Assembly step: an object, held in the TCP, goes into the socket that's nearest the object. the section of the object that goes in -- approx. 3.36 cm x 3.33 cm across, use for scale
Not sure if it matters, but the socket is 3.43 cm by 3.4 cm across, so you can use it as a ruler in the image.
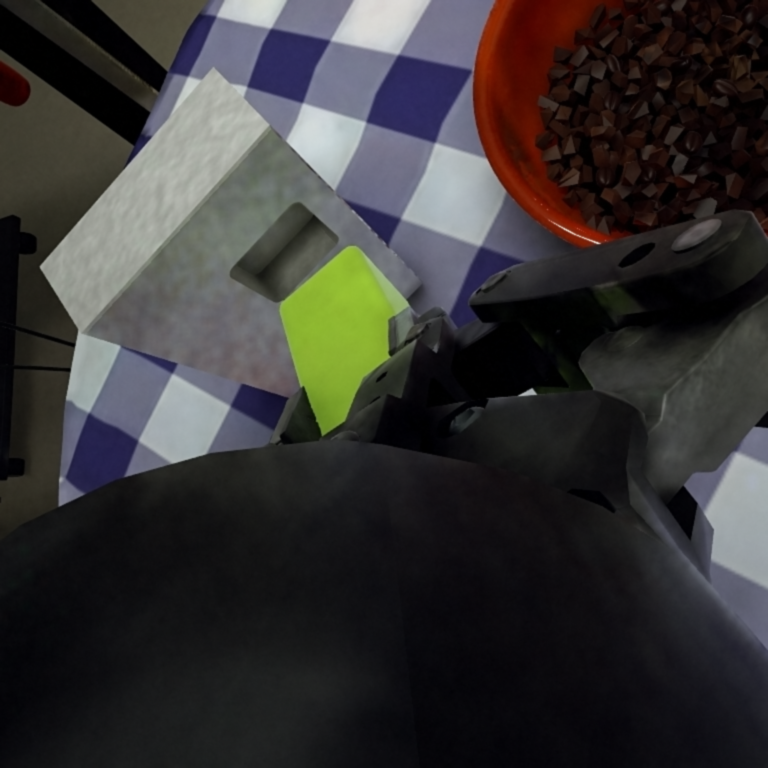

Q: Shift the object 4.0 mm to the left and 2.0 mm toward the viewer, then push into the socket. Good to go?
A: Not yet. Tilt the object's rear end 10 degrees to the right and 28 degrees away from the viewer, pivoting on its leading end. Then make that move, and push it straight in.

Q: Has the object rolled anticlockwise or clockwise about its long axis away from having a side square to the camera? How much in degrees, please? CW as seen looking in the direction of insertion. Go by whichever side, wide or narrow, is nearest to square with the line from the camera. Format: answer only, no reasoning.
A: anticlockwise, 19 degrees

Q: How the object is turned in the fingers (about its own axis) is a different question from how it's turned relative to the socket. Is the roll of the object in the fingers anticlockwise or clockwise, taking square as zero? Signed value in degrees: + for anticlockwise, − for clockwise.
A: +1

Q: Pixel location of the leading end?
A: (343, 303)

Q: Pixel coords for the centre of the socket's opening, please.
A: (286, 256)

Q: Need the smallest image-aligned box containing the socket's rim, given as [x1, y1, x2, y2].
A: [225, 198, 342, 304]

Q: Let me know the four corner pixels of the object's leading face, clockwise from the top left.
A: (275, 304), (351, 240), (408, 302), (337, 359)

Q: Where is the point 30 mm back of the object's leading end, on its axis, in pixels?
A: (365, 353)

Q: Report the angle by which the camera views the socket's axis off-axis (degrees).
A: 53 degrees

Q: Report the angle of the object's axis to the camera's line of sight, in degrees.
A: 33 degrees

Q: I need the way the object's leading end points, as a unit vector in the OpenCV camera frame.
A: [-0.27, -0.60, 0.76]

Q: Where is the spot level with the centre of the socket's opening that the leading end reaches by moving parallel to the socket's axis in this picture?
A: (297, 251)
